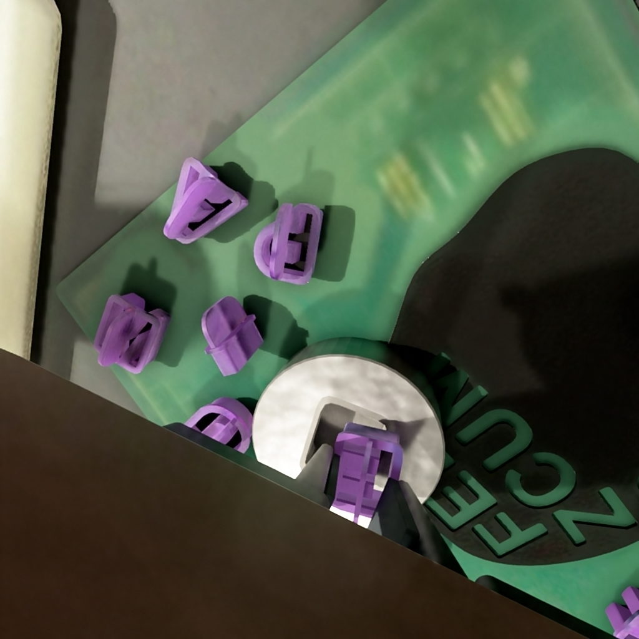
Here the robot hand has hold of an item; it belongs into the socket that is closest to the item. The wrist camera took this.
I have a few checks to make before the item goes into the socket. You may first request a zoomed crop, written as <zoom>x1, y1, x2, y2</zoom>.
<zoom>210, 340, 470, 600</zoom>
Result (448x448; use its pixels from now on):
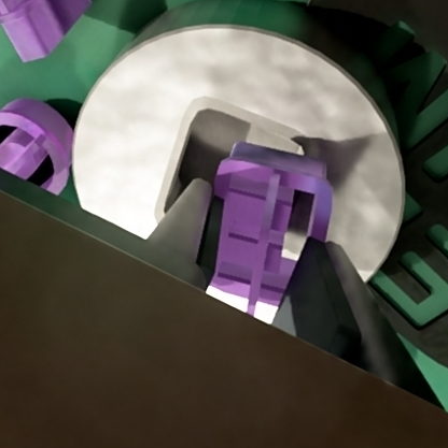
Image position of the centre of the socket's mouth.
(229, 183)
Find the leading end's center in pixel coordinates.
(271, 204)
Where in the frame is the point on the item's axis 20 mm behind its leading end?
(259, 263)
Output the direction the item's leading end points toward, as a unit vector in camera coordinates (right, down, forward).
[0.21, -0.18, 0.96]
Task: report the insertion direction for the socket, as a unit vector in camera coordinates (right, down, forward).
[0.21, -0.25, 0.94]
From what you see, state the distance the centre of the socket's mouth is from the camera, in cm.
15.2 cm
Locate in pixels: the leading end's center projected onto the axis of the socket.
(227, 193)
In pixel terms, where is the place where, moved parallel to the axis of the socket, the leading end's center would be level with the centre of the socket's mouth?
(272, 194)
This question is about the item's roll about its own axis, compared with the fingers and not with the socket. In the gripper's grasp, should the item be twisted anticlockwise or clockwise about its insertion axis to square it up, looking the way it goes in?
Clockwise
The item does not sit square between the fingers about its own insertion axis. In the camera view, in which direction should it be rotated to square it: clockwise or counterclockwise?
Clockwise
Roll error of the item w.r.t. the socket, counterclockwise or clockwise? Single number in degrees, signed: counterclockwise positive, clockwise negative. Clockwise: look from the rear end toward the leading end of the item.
11
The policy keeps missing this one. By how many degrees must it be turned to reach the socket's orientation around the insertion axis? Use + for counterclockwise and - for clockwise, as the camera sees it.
-11°
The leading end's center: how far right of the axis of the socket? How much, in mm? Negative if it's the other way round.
8.9
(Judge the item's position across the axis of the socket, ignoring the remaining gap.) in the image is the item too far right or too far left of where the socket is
too far right
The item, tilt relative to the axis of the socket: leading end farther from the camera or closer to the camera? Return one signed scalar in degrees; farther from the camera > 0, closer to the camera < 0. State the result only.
4
